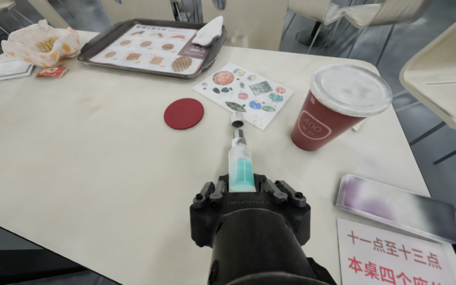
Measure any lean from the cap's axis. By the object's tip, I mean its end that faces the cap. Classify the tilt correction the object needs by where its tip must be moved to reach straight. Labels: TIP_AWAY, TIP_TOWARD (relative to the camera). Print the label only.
TIP_TOWARD
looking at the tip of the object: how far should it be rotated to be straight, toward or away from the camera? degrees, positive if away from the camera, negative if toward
-5°
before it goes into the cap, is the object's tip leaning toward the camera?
no
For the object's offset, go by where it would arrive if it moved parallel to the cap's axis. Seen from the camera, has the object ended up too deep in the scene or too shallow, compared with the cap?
Too shallow
